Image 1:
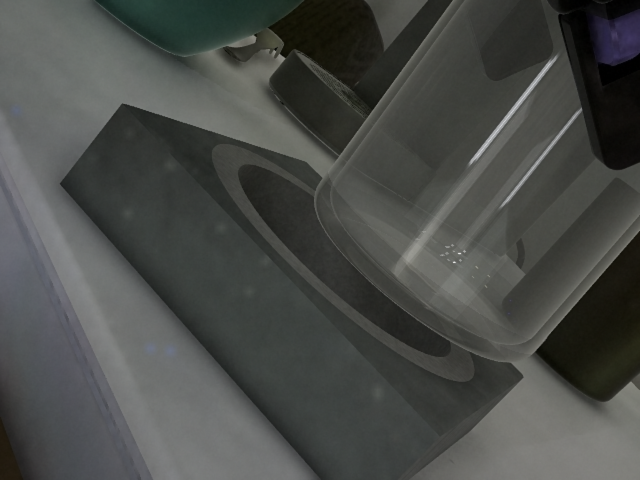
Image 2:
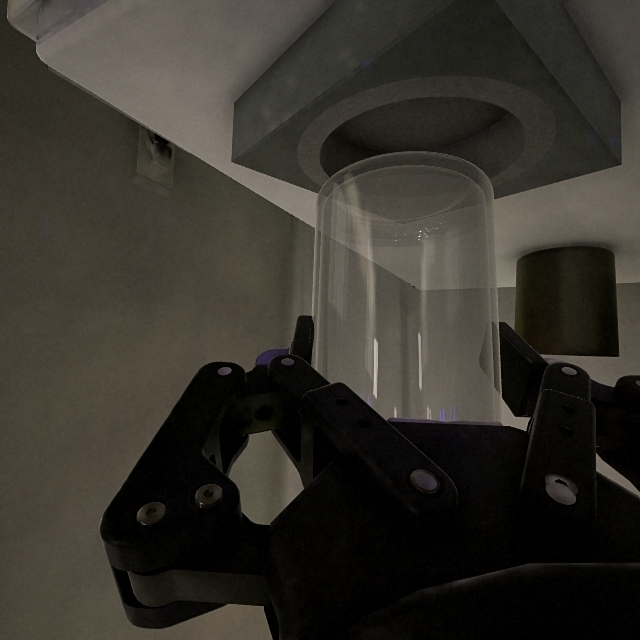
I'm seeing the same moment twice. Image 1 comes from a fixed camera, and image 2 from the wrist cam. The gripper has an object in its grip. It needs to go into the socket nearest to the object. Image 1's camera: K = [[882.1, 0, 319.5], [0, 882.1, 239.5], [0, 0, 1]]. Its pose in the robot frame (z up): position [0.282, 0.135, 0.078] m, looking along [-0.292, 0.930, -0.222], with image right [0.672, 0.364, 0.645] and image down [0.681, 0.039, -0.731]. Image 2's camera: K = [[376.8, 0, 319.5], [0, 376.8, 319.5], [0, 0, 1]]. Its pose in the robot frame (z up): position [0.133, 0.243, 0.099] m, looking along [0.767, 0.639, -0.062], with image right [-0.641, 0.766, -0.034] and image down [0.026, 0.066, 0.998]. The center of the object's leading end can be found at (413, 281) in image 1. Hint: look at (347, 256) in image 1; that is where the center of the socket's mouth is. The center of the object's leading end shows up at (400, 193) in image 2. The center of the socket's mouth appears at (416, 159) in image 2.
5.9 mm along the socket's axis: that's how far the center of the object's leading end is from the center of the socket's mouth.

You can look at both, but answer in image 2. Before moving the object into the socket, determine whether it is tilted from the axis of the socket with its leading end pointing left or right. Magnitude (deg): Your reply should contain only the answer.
left, 1°
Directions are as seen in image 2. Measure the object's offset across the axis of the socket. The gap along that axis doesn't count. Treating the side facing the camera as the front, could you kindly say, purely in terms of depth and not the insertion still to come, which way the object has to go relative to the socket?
Toward the front
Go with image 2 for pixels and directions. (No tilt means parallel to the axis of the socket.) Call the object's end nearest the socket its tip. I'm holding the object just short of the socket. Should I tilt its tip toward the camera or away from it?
Toward the camera.
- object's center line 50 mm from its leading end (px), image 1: (527, 137)
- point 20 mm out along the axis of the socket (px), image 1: (395, 202)
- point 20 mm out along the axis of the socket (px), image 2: (415, 209)
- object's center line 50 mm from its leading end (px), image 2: (400, 305)
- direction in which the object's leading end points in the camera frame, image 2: [0.03, -0.99, 0.14]
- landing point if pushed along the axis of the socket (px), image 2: (400, 180)
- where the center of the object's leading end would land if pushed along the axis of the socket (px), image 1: (398, 296)
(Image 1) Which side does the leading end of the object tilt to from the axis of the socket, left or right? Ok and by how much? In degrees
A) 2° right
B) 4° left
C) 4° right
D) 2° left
C
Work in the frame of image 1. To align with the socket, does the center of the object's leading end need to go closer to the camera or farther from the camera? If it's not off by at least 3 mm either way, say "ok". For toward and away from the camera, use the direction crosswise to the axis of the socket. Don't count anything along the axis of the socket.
closer
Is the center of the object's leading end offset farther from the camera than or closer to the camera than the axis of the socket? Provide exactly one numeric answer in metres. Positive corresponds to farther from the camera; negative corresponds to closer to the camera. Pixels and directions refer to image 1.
0.007
